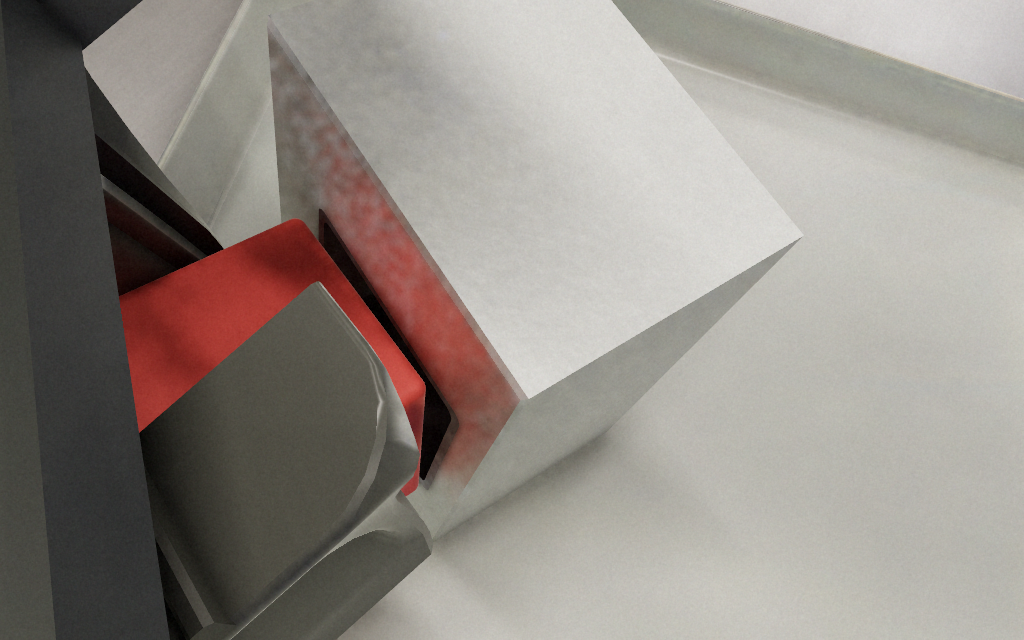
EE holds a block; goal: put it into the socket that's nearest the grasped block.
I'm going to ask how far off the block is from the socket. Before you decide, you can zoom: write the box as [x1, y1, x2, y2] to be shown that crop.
[100, 30, 620, 550]
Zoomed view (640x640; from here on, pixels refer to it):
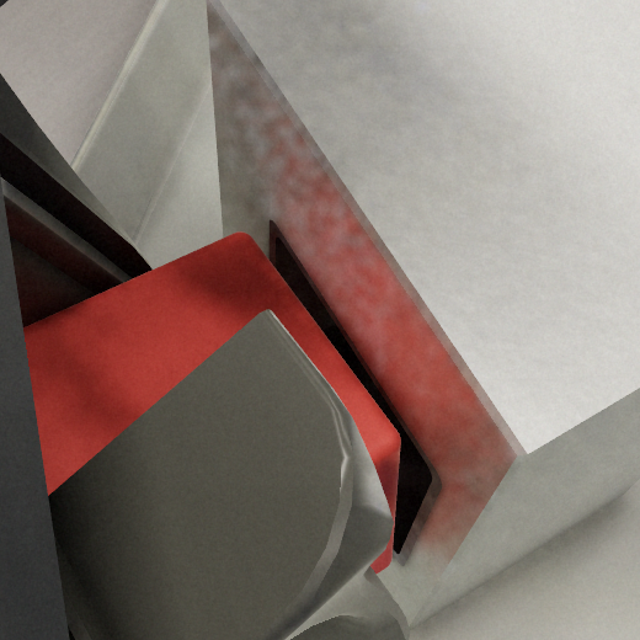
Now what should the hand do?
Roll the block 9.0° clockwise, as seen from its back end. Shift the block 1.5 mm toward the bottom of the picture and 3.7 mm to the far side. Then slide it straight in.
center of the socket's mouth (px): (342, 408)
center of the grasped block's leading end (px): (325, 404)
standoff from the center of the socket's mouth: 2.6 mm
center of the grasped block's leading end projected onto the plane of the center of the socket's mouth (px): (342, 395)
